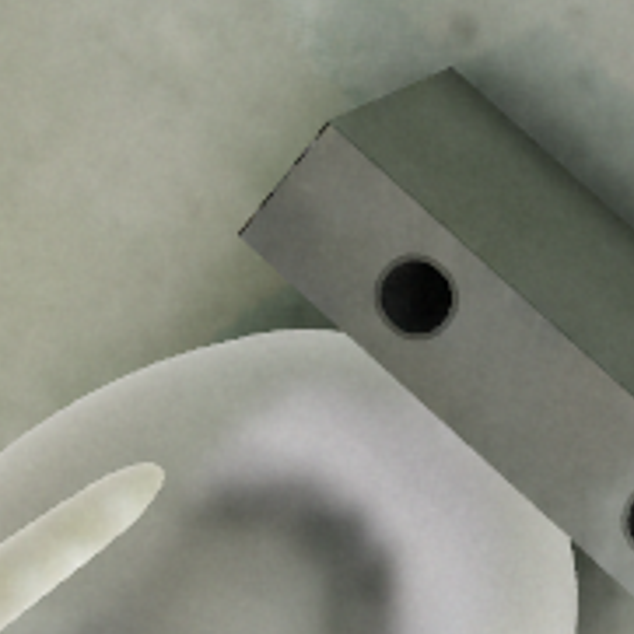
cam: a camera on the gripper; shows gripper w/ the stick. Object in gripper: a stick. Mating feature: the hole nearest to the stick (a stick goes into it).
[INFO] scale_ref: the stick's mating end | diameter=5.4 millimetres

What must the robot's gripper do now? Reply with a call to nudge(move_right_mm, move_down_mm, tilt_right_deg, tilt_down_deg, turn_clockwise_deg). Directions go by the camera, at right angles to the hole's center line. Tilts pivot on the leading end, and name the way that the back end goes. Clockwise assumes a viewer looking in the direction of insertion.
nudge(-8.5, 4.7, -10, 6, 0)
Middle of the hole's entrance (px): [415, 297]
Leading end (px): [152, 474]
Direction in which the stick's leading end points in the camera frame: [0.28, -0.21, 0.94]
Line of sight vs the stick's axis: 15 deg
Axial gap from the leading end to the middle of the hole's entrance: 111.6 mm
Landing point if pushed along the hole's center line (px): [481, 268]
